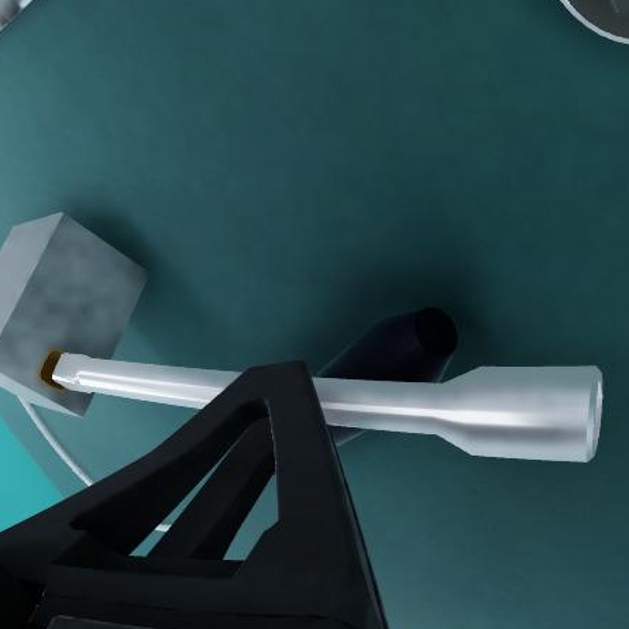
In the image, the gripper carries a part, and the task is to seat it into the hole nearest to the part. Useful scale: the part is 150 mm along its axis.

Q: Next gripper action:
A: Tilt the part's tail end 10° to the near side, pivoting on its leading end. Shift the part 0.8 mm to the near side. Then slide it straight in.
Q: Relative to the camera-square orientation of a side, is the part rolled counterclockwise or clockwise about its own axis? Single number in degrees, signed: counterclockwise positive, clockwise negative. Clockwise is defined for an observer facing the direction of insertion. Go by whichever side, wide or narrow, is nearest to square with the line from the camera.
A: -19
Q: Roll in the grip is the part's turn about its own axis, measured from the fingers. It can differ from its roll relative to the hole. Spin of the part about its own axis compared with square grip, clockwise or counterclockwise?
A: counterclockwise
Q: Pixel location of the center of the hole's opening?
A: (58, 370)
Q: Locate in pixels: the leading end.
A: (65, 371)
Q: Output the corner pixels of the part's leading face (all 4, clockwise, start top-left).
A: (60, 351), (81, 364), (69, 390), (48, 378)
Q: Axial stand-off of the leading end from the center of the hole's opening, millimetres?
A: 3.2 mm
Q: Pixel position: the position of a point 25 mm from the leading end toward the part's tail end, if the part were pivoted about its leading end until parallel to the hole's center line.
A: (106, 377)
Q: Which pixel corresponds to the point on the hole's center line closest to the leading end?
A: (63, 371)
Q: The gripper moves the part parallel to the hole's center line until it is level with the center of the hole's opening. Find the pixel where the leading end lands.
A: (60, 370)
